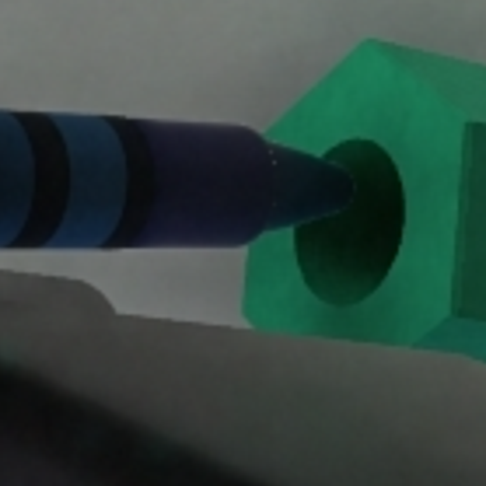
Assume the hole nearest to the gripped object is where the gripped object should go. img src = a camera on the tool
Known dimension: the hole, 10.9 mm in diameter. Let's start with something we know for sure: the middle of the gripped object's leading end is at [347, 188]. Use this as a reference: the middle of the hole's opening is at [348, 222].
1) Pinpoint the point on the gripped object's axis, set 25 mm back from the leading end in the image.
[21, 180]
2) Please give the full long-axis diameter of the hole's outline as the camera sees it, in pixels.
170 px
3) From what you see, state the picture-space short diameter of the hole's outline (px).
108 px
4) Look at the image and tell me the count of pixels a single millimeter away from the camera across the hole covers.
9.9
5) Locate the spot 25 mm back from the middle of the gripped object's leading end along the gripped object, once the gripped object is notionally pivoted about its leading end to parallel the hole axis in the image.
[17, 129]
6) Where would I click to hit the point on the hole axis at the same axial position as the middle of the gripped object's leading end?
[340, 220]
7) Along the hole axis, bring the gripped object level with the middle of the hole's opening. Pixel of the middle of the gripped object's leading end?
[355, 190]
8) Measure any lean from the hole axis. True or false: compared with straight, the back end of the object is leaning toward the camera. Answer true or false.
true
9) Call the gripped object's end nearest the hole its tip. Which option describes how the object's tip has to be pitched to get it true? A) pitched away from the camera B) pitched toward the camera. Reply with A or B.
B
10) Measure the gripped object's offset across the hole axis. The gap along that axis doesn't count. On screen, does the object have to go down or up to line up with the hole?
Down
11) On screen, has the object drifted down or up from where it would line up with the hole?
Up
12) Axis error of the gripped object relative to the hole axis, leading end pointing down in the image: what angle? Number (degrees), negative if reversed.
-7
